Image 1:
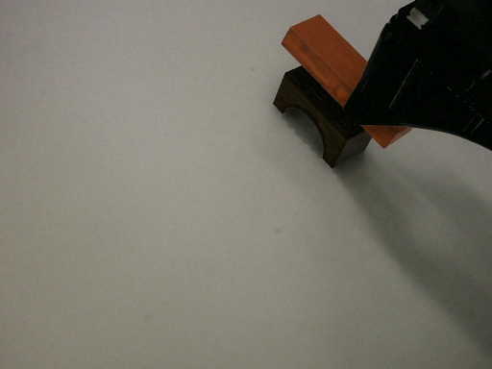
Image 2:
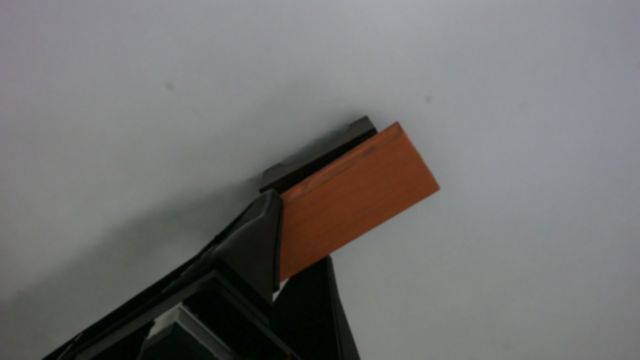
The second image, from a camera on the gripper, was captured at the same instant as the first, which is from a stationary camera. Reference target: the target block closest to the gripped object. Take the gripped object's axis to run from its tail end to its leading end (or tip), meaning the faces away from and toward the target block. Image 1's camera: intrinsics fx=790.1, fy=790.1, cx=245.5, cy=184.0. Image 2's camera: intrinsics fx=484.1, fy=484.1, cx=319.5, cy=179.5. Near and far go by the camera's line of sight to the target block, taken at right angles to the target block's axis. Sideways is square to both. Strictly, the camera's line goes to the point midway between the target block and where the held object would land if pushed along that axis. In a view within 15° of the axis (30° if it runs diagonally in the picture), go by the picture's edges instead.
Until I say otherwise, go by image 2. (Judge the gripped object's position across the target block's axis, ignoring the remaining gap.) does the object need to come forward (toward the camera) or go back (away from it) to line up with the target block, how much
forward, 2.3 mm
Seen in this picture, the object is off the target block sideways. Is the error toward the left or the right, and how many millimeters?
Toward the left, 3.6 mm
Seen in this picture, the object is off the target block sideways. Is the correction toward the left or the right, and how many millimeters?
Toward the right, 3.6 mm
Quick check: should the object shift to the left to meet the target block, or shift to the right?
It should shift to the right.
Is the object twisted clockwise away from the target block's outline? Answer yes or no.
No
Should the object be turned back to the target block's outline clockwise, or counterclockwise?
clockwise
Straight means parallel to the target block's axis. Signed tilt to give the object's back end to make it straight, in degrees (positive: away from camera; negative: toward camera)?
-8.9°
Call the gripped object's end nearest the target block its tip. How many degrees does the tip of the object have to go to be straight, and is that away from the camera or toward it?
8.9°, away from the camera
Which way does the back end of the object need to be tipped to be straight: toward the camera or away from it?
The back end needs to be tipped toward the camera.
